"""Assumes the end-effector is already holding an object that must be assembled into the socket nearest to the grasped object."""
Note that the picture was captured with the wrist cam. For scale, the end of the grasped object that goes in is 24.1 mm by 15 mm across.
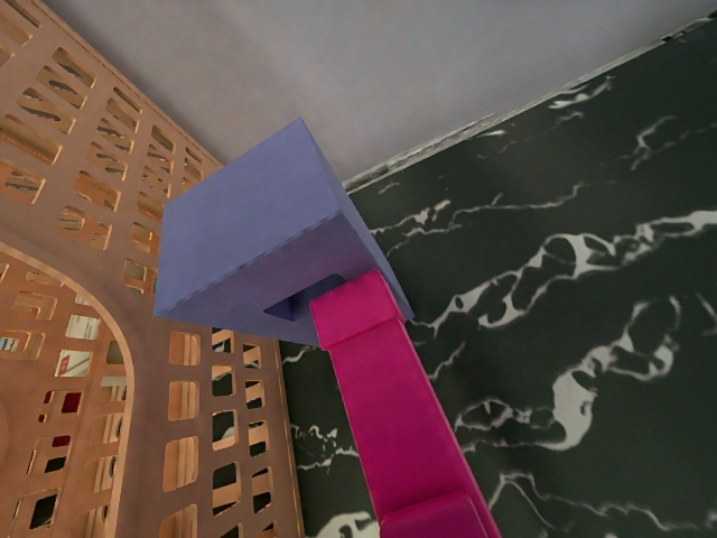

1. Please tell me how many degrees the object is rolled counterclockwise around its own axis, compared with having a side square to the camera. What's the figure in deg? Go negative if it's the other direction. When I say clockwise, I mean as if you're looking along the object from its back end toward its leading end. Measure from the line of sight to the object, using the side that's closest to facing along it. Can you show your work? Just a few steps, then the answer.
Across its leading end, its midline runs from [318, 306] to [382, 275]
Square to the camera, that would run from [315, 304] to [383, 278]
So it's rolled about 13° counterclockwise
=> 13

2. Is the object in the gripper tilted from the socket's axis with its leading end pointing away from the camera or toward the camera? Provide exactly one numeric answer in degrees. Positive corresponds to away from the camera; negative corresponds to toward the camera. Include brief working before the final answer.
If it were straight, the object would be seen about 65° from end-on
It's seen about 66° from end-on
Its back end leans 66 - 65 = 1° away from the camera, so its leading end points toward the camera
=> -1

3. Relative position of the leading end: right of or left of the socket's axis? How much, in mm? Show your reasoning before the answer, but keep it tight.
Leading end at [349, 291], socket at [312, 300]
Gap along the axis ≈ 2.1 mm
Pushed straight in, it lands at [347, 286]
Its miss has a component of 37.7 px right
Scale that way ≈ 3.03 px/mm
Offset = 37.7 / 3.03 = 12.4 mm
=> Right, 12.4 mm
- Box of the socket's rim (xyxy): [260, 271, 358, 322]
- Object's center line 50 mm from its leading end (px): [418, 479]
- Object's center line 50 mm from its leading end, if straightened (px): [418, 479]
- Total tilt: 0 degrees
